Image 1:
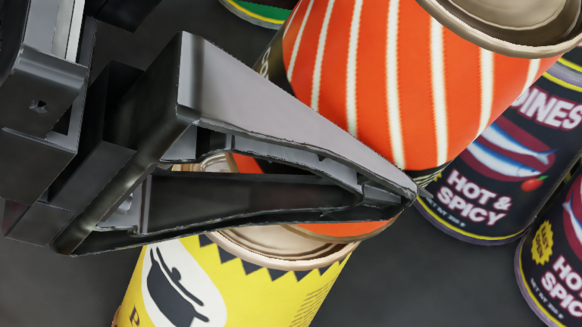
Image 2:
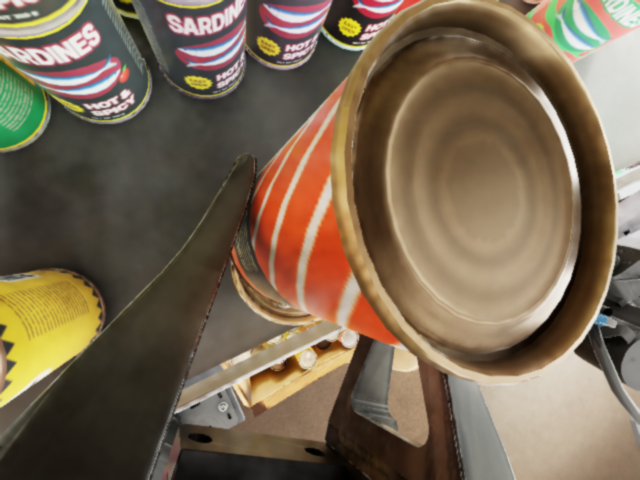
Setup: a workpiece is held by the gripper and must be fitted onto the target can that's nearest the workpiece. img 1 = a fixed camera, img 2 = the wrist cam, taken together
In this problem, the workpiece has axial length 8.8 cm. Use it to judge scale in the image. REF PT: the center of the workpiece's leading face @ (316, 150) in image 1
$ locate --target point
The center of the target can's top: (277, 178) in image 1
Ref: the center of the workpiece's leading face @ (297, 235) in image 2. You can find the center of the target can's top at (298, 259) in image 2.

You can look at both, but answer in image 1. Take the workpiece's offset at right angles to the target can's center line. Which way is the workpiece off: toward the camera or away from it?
Away from the camera, 8.0 mm.
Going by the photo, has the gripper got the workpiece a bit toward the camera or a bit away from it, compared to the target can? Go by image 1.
A bit away from the camera, 8.0 mm.
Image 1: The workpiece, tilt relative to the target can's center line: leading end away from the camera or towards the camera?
away
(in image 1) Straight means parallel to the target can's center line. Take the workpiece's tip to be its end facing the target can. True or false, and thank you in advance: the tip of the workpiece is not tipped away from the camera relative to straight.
False
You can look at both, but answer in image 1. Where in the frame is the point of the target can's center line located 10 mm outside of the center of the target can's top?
(288, 153)
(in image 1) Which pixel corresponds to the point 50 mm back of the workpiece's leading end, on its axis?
(408, 43)
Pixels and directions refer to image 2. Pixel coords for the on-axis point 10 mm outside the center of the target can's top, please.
(303, 260)
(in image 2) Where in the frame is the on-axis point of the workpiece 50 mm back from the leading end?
(366, 219)
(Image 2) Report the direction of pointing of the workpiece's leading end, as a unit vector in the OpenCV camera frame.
[-0.40, 0.06, 0.91]
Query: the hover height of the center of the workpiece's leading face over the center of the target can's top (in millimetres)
7.2 mm
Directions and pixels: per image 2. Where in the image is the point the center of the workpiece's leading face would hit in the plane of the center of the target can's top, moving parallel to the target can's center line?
(294, 235)
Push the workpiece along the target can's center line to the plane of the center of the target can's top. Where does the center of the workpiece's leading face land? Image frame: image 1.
(308, 167)
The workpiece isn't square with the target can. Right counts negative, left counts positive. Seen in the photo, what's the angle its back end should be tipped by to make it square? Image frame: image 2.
10°
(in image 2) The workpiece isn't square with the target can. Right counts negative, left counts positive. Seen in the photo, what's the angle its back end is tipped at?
-10°
